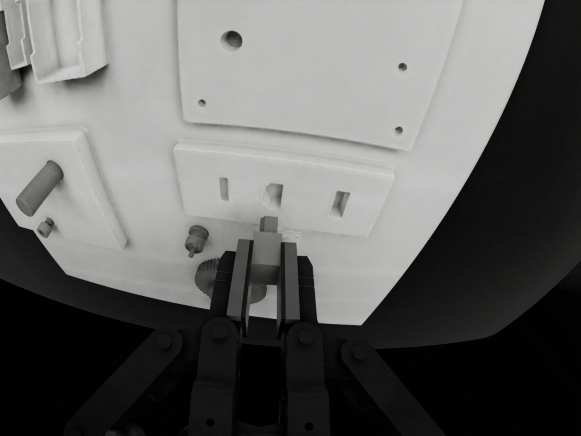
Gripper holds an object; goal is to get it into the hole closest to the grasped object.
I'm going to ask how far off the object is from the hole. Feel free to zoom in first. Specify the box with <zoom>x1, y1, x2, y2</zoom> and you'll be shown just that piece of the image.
<zoom>210, 160, 370, 320</zoom>
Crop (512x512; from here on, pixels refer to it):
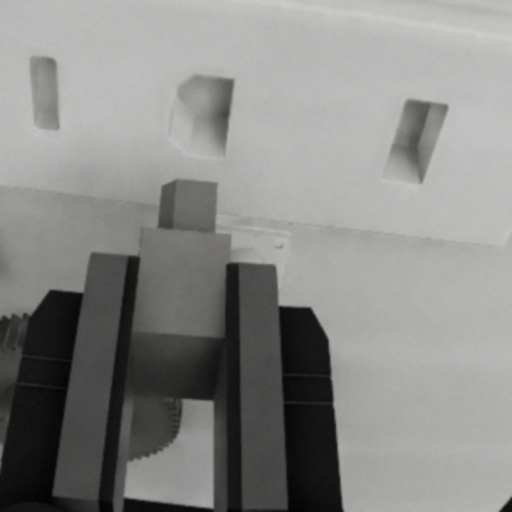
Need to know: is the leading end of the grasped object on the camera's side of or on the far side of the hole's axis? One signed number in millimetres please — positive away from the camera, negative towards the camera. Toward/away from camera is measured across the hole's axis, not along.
-1.8
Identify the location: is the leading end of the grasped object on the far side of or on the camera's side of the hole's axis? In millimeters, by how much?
1.8 mm to the camera's side
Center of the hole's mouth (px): (200,117)
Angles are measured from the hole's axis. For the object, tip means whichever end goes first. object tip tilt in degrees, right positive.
-4
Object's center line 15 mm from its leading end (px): (180,299)
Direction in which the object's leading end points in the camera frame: [0.02, -0.80, 0.59]
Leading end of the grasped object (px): (186,212)
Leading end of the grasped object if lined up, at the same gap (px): (183,220)
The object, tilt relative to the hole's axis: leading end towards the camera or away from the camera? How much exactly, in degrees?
7° towards
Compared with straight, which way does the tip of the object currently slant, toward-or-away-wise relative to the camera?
Toward the camera
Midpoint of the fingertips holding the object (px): (177,338)
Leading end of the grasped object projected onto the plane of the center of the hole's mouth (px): (203,110)
